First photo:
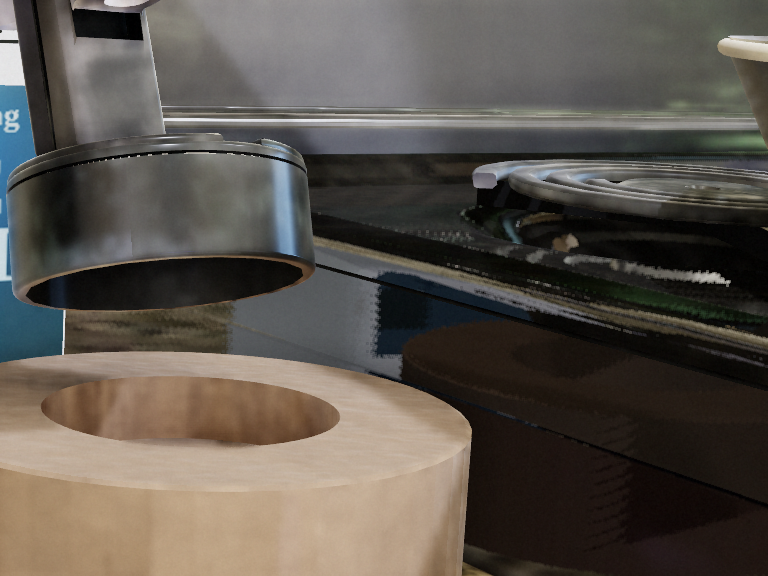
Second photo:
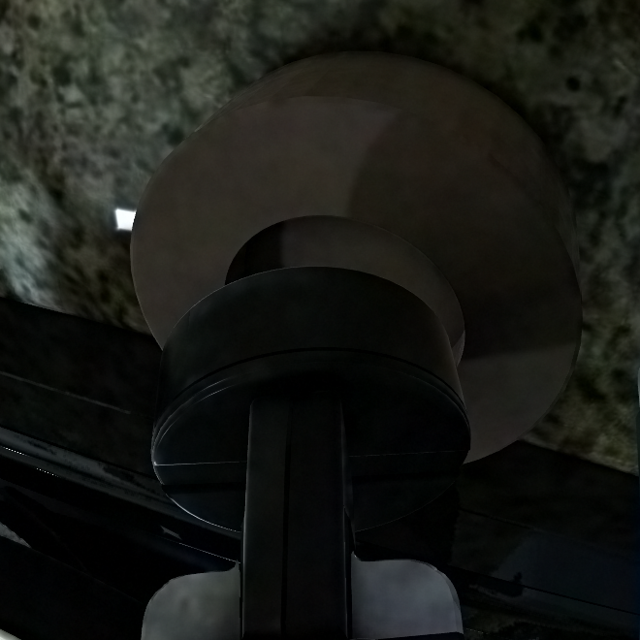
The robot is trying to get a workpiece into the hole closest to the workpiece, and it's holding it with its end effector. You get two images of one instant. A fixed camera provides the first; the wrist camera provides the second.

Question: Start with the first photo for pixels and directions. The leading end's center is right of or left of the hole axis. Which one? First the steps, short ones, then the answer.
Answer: Leading end at [166, 285], hole at [192, 409]
Gap along the axis ≈ 24.2 mm
Pushed straight in, it lands at [160, 414]
Its miss has a component of 31.1 px left
Scale that way ≈ 5.38 px/mm
Offset = 31.1 / 5.38 = 5.8 mm
Answer: left
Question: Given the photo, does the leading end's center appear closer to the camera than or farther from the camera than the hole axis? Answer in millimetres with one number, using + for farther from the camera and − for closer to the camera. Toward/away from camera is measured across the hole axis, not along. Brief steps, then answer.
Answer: The first photo: leading end at [166, 285], hole at [192, 409]
The second photo: leading end at [306, 374], hole at [340, 324]
Let g be the gap along the axis, d the offset away from the first photo's camera, and s the offset to the right in the first photo
s ≈ -5.8 mm
In the first photo it looks 22.4 mm out along the axis: 0.97 g + 0.24 d = 22.4
In the second photo it looks -2.3 mm across the axis (right is positive): 0.93 d - 0.36 s = -2.3
Solving: g = 24.3 mm, d = -4.7 mm
Answer: -4.7
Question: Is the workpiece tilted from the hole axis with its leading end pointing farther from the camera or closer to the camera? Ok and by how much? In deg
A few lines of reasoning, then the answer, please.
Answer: If it were straight, the workpiece would be seen about 80° from end-on
It's seen about 100° from end-on
Its tail end leans 100 - 80 = 20° farther from the camera, so its leading end points closer to the camera
Answer: closer, 20 degrees
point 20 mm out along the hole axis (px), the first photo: [196, 304]
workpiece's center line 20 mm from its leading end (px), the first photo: [157, 179]
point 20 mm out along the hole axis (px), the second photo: [314, 386]
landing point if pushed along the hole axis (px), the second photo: [339, 298]
